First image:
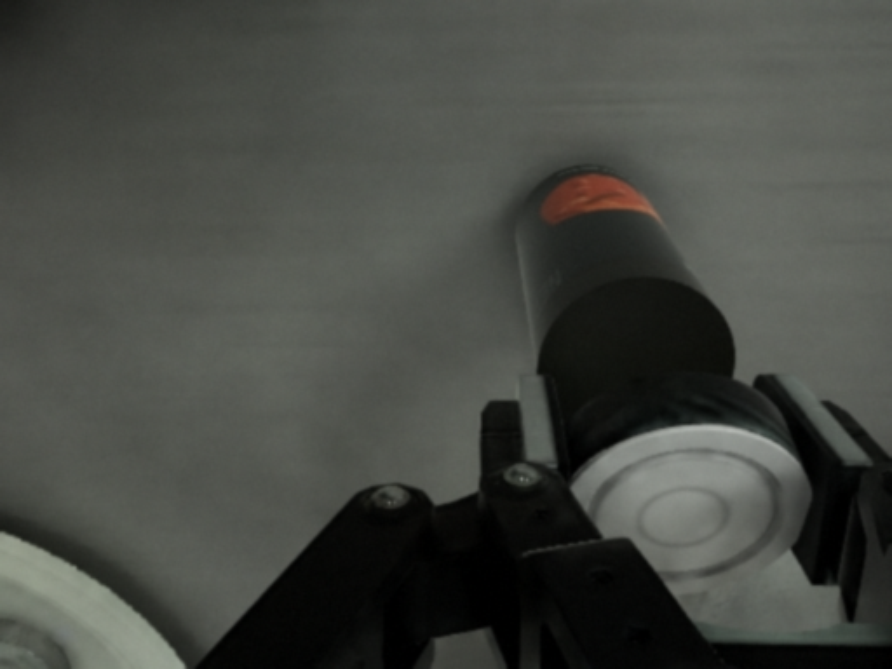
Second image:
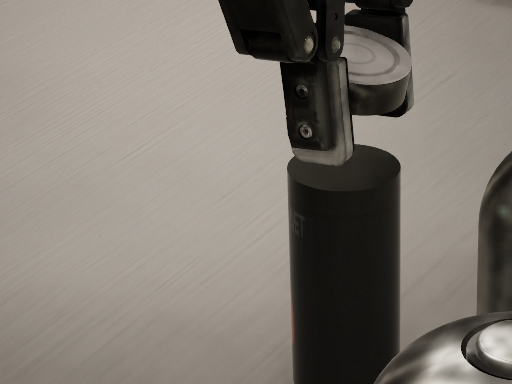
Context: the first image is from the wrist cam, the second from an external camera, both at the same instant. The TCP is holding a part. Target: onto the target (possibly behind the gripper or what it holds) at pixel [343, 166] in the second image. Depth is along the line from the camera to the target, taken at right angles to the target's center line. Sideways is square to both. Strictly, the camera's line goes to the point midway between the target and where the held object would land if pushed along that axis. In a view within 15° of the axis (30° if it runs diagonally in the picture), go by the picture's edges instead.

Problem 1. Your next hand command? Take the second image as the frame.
Tilt the part's rear end 11 degrees left and 6 degrees to the far side, pivoting on its leading end. Shift the part 1.6 mm left and 0.5 mm to the far side. Then push it straight on.
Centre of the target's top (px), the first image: [635, 368]
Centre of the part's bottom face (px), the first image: [668, 460]
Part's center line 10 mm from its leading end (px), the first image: [679, 505]
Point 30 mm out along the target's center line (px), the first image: [666, 449]
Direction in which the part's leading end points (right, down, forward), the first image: [0.02, -0.61, 0.79]
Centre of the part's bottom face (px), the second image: [347, 85]
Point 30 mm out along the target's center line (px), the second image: [342, 87]
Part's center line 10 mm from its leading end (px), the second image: [352, 60]
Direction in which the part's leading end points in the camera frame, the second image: [-0.15, 0.84, 0.53]
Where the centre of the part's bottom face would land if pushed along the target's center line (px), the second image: [348, 167]
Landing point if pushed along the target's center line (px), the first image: [636, 375]
